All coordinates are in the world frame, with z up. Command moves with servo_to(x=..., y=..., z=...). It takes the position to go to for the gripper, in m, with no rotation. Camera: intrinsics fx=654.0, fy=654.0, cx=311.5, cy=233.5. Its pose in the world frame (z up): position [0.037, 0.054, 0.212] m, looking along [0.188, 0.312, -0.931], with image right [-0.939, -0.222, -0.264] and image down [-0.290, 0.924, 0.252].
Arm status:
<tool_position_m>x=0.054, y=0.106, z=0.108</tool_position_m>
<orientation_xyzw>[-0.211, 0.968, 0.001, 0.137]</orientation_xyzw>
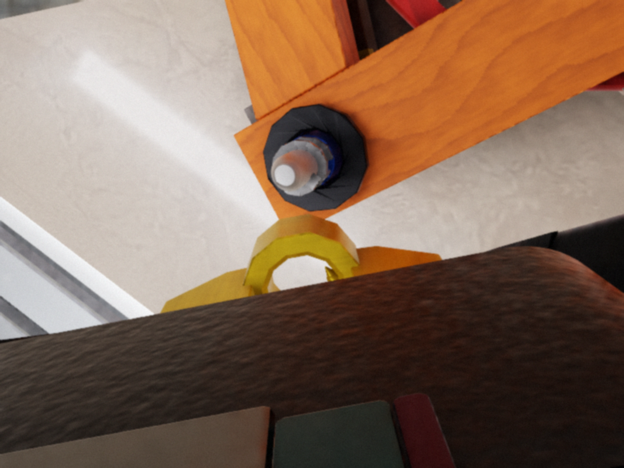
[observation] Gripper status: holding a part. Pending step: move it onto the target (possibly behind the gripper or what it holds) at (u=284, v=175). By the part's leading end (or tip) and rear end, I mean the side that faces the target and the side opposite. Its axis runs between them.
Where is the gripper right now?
x=0.054, y=0.106, z=0.108

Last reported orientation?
[-0.211, 0.968, 0.001, 0.137]
